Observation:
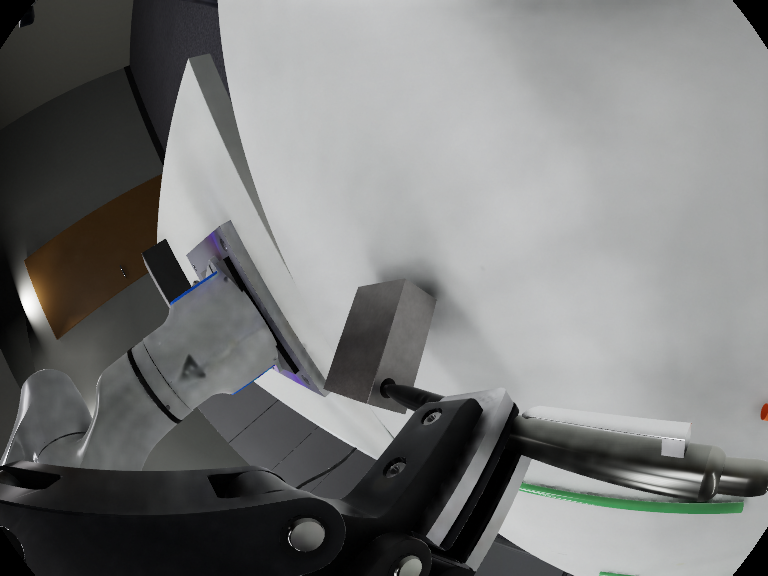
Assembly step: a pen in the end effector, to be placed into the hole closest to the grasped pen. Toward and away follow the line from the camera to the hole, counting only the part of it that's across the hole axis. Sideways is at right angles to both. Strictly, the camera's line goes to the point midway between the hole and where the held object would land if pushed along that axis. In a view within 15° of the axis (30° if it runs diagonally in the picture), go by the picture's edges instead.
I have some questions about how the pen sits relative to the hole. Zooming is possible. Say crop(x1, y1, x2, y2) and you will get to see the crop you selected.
crop(350, 350, 450, 450)
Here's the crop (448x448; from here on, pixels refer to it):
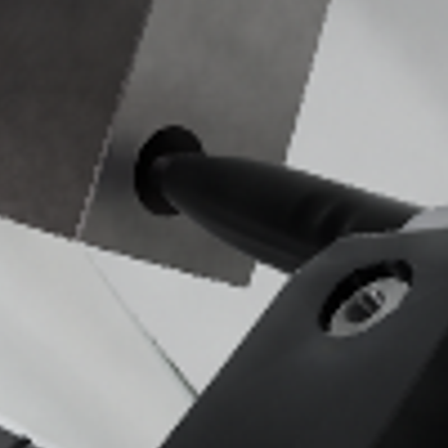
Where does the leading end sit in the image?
(164, 172)
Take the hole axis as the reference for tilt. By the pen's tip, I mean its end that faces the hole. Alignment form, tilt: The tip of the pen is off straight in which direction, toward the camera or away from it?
The tip is off straight by 17.0° away from the camera.
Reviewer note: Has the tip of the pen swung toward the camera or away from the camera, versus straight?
The tip has swung 17.0° away from the camera.
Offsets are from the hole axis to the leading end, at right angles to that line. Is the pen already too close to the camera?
Yes
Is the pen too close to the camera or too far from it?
Too close
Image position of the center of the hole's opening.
(170, 171)
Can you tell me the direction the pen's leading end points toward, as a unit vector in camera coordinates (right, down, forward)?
[-0.37, 0.15, 0.92]
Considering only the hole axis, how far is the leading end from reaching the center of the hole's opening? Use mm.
1.3 mm
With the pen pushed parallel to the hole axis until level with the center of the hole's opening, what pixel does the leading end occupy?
(156, 170)
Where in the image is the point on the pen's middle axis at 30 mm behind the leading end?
(304, 225)
